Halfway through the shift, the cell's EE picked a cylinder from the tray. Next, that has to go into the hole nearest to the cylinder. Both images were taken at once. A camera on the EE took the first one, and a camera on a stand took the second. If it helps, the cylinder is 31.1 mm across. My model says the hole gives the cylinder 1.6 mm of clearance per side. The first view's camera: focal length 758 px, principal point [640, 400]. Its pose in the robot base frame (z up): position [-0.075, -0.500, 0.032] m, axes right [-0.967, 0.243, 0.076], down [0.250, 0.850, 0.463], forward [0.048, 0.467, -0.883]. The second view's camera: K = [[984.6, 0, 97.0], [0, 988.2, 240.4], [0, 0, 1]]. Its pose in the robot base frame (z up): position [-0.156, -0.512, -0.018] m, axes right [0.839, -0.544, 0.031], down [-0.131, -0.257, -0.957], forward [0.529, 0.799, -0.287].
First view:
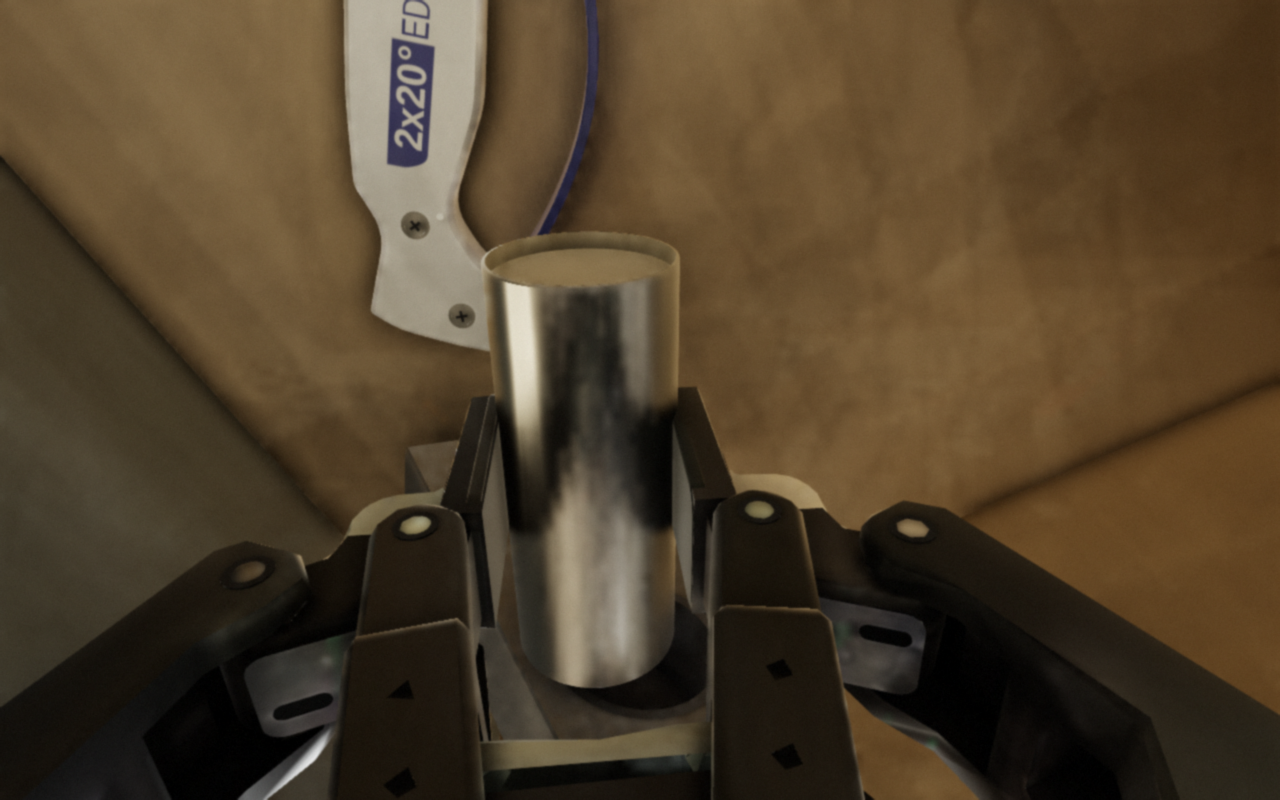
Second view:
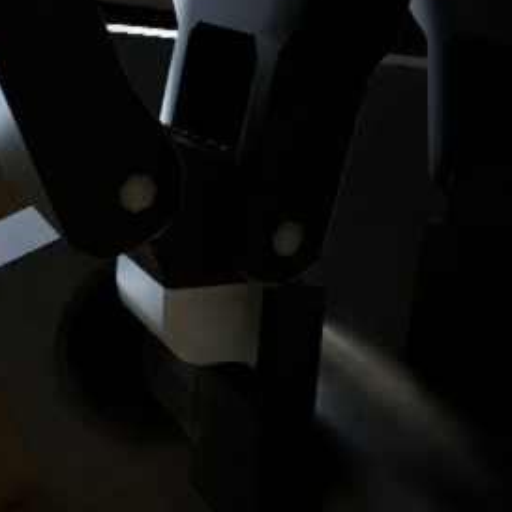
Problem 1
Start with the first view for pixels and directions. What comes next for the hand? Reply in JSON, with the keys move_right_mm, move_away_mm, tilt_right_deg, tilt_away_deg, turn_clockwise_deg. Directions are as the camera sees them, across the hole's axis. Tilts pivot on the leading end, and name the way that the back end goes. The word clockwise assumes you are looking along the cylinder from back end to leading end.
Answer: {"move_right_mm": 8.8, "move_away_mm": 5.6, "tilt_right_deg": 9, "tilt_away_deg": 1, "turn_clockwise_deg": 0}
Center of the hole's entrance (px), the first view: [637, 643]
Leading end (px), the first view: [597, 628]
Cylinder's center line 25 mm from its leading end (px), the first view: [593, 528]
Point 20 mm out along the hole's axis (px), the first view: [652, 571]
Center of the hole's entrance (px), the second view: [159, 346]
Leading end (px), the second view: [224, 340]
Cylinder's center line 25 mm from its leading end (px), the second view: [297, 404]
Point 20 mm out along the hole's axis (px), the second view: [188, 394]
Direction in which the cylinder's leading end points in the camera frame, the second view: [-0.33, -0.30, 0.90]
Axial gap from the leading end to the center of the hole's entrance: 7.5 mm
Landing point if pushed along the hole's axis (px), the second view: [212, 324]
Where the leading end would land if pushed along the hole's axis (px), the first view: [593, 655]
